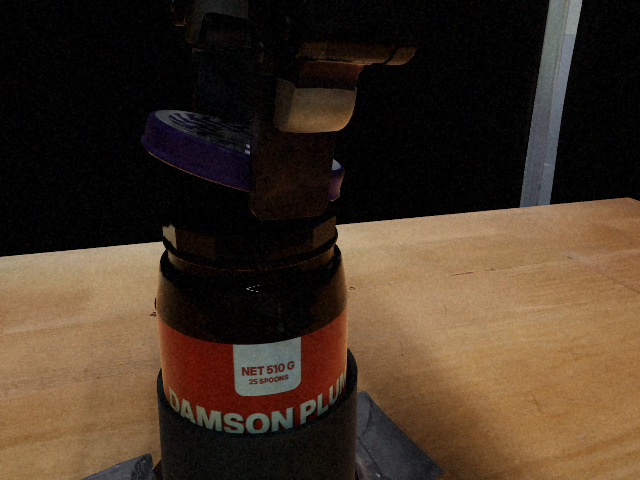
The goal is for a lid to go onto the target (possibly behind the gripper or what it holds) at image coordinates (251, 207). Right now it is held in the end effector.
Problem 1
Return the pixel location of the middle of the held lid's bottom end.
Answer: (244, 166)

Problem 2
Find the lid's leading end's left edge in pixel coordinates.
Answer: (141, 139)

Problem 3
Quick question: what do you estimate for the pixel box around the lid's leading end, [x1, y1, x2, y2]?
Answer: [140, 135, 339, 203]

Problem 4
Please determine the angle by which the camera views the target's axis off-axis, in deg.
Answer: 72°

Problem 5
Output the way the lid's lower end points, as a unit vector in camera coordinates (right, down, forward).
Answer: [-0.29, 0.91, 0.28]

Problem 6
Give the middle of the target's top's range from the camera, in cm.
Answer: 18.2 cm

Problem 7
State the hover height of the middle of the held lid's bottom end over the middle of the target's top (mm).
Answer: 14.8 mm

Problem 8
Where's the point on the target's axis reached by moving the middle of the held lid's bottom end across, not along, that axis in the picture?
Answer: (249, 165)

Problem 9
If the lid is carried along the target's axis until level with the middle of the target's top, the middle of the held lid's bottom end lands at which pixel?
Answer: (245, 208)

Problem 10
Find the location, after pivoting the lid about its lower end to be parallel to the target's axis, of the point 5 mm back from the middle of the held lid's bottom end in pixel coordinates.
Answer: (243, 152)

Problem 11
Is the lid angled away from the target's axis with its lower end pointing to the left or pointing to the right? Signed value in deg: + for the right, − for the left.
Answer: -16

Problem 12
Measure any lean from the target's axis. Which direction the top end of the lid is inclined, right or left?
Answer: It is inclined to the right.

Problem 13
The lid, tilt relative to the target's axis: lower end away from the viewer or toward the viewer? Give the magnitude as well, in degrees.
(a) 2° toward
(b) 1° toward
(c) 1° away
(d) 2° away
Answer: a

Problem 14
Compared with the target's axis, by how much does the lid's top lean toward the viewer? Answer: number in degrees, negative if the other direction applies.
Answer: -2
